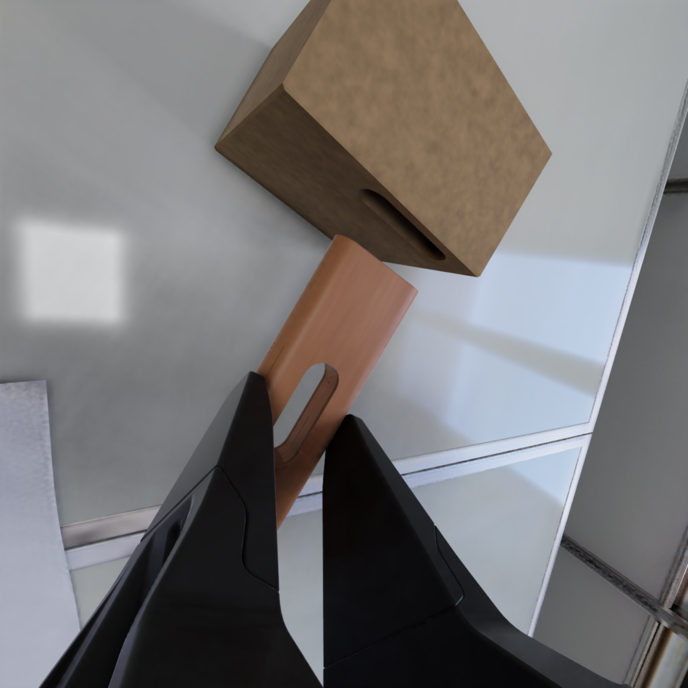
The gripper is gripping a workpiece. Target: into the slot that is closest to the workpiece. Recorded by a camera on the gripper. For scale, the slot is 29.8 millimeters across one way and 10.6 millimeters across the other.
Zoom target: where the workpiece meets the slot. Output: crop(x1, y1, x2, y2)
crop(240, 130, 600, 490)
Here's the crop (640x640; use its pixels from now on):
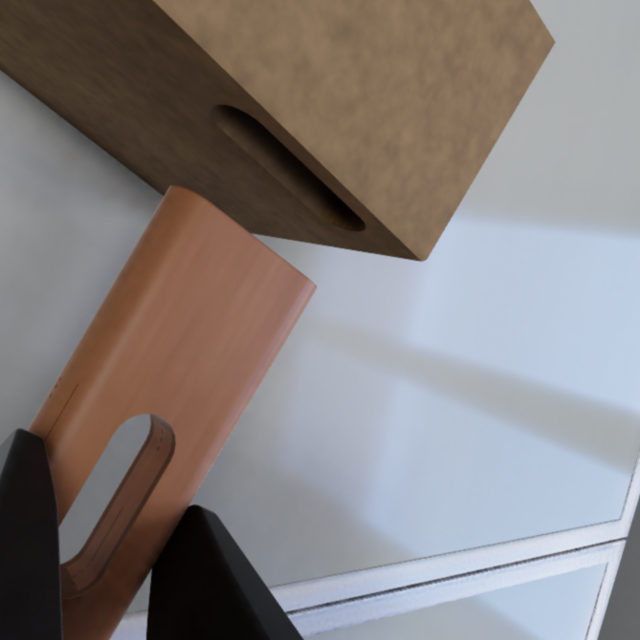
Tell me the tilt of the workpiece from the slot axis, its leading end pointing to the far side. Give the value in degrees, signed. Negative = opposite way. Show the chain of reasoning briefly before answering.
If it were straight, the workpiece would be seen about 77° from end-on
It's seen about 78° from end-on
Its back end leans 78 - 77 = 1° to the far side, so its leading end points to the near side
Answer: -1
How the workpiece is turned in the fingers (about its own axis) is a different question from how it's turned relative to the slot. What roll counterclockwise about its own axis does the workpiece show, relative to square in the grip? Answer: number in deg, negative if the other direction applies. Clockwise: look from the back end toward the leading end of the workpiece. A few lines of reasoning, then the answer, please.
Across its leading end, its midline runs from (174, 185) to (308, 287)
Square in the fingers, that would run from (176, 185) to (307, 287)
So it's rolled about 2° counterclockwise
Answer: 2
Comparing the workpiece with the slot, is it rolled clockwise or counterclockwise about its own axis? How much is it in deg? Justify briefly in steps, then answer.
Across its leading end, its midline runs from (174, 185) to (308, 287)
Matched to the slot, that would run from (176, 185) to (306, 287)
So it's rolled about 2° counterclockwise
Answer: 2° counterclockwise
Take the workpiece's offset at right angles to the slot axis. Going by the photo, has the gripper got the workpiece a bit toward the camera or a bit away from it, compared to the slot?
A bit away from the camera, 6.5 mm.
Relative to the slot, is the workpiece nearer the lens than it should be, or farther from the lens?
Farther
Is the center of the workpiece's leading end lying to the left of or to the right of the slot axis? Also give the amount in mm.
0.5 mm left
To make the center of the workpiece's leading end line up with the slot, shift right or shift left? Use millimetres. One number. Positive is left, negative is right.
-0.5
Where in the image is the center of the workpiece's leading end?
(246, 240)
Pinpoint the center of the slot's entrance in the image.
(290, 173)
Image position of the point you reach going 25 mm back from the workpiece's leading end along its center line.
(162, 383)
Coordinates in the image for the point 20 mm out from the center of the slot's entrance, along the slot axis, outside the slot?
(218, 294)
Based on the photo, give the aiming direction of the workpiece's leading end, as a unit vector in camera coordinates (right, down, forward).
[0.51, -0.86, -0.01]
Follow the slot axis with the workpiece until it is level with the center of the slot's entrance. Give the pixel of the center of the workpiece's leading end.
(279, 183)
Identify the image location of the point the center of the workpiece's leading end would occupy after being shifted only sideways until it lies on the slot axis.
(254, 233)
